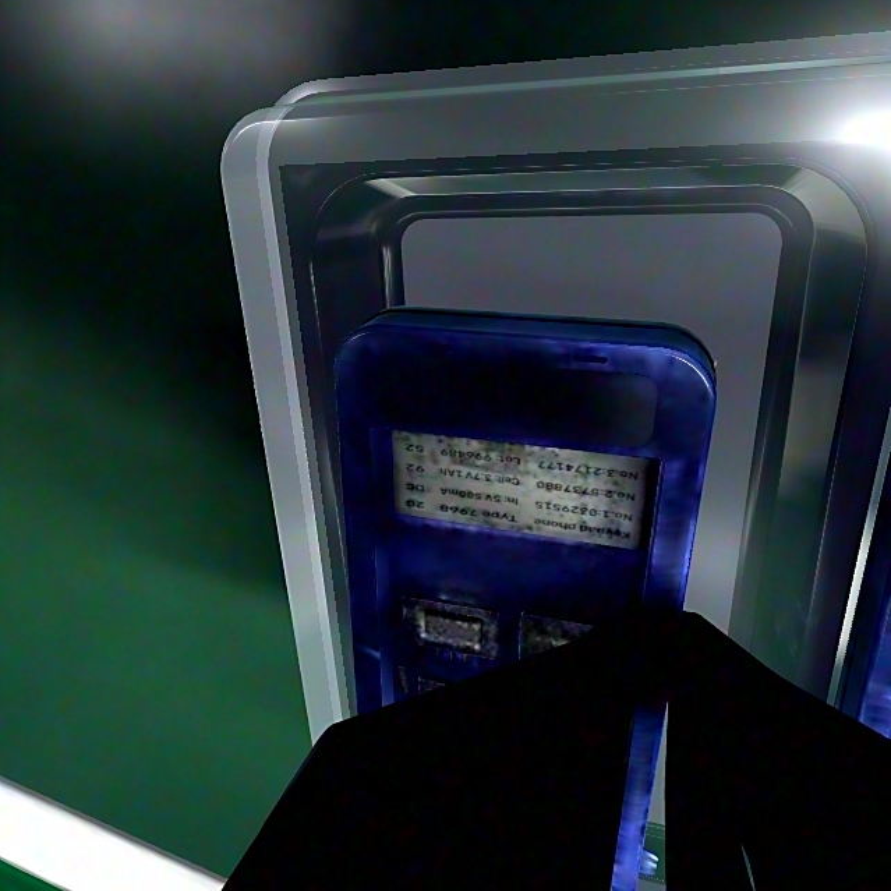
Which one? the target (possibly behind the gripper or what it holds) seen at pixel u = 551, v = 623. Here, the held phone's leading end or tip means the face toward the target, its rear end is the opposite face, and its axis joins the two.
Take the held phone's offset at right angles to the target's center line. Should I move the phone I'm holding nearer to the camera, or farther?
I should move it nearer.
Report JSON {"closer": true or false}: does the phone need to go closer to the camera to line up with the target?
{"closer": true}
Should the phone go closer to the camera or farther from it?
Closer
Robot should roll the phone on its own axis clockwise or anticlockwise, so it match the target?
anticlockwise
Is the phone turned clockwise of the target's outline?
Yes.
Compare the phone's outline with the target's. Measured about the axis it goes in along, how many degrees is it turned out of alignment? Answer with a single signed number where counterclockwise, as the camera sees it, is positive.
-3 degrees
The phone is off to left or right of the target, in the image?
Left
